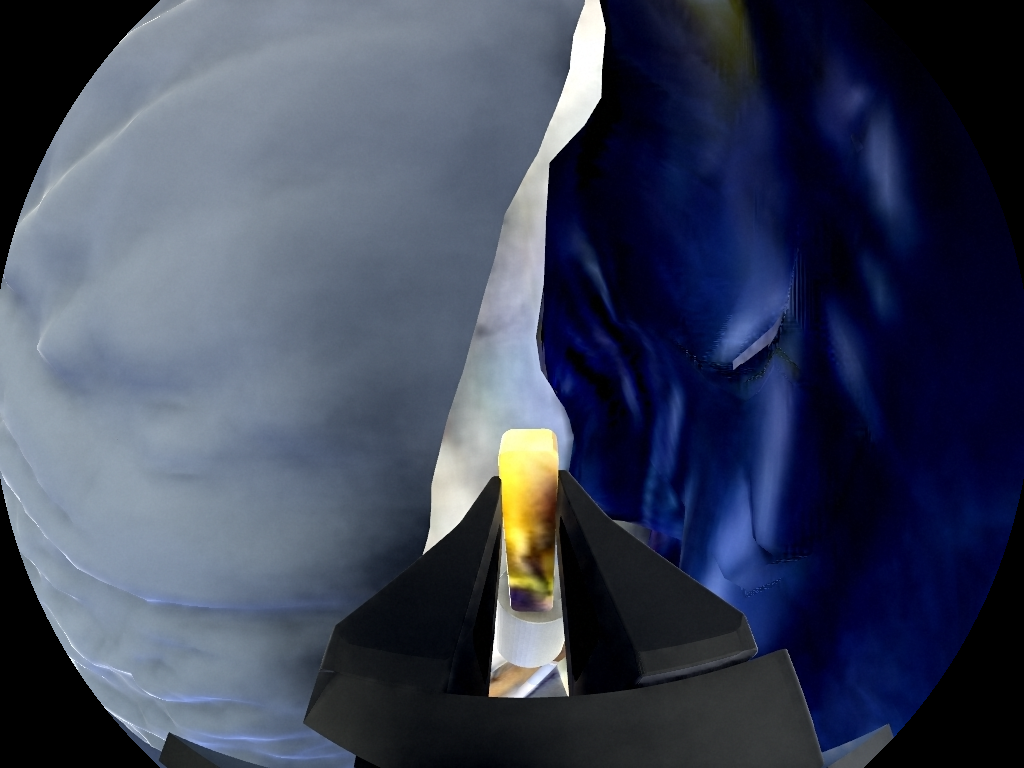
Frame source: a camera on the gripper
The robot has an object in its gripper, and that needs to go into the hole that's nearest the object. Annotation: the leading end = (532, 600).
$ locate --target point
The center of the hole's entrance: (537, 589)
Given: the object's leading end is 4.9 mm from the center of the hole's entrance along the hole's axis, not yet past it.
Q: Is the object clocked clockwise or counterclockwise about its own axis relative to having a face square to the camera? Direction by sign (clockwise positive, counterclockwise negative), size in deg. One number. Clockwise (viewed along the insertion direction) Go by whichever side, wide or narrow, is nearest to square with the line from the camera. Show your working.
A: Across its leading end, its midline runs from (513, 600) to (550, 600)
Square to the camera, that would run from (513, 600) to (550, 599)
So it's rolled about 2° clockwise
Answer: 2

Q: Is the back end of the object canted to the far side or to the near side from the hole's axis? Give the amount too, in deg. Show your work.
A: If it were straight, the object would be seen about 35° from end-on
It's seen about 34° from end-on
Its back end leans 35 - 34 = 1° to the near side, so its leading end points to the far side
Answer: Near side, 1°

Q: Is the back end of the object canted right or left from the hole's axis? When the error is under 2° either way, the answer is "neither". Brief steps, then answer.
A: Leading end at (532, 600)
50 mm back along its center line: (530, 522)
If it were straight, that would be at (543, 522)
The difference has a component of 12.4 px left
At about 2.8 px/mm, that's 12.4 / 2.8 = 4.4 mm
Its back end leans asin(4.4 / 50) = 5° that way, so its leading end points right
Answer: Left

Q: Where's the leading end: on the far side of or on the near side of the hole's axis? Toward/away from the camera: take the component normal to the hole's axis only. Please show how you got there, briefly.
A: Leading end at (532, 600), hole at (537, 589)
Gap along the axis ≈ 4.9 mm
Pushed straight in, it lands at (531, 606)
Its miss has a component of 17.4 px to the near side
Scale that way ≈ 1.67 px/mm
Offset = 17.4 / 1.67 = 10.4 mm
Answer: Near side

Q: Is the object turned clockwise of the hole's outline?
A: Yes.

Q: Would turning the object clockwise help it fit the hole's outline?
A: No.

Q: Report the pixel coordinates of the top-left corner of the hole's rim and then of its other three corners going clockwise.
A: (514, 579), (553, 574), (562, 599), (520, 605)

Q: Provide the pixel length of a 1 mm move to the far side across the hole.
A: 1.6

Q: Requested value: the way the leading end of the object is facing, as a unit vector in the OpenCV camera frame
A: [0.05, 0.93, 0.36]
